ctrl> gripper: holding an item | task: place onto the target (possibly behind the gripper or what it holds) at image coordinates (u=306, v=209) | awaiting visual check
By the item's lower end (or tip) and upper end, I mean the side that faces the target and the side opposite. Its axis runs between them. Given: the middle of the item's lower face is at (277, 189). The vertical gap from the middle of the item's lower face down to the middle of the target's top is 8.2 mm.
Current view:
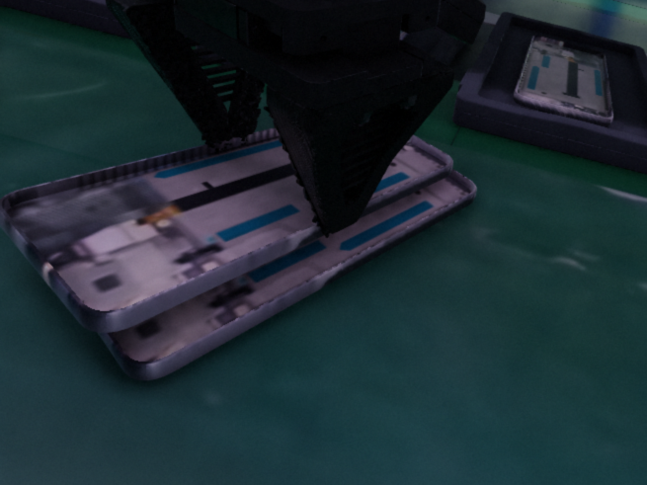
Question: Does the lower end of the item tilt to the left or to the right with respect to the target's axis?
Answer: Left

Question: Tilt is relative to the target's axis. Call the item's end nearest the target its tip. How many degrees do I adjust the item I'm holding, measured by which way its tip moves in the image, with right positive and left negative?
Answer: 2°

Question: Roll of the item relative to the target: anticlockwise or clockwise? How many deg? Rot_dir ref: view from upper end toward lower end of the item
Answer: Anticlockwise, 3°

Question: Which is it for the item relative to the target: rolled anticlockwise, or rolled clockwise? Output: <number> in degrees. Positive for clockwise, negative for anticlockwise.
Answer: -3

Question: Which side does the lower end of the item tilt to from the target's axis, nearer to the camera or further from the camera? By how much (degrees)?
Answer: Nearer, 3°

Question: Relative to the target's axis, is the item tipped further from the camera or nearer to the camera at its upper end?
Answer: Further

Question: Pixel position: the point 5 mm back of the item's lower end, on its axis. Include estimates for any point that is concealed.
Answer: (278, 180)

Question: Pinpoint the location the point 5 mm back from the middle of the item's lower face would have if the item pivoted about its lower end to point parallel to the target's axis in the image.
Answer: (277, 180)

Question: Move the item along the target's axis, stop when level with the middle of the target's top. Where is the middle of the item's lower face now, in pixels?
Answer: (277, 204)

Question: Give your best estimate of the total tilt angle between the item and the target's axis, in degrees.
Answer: 3°
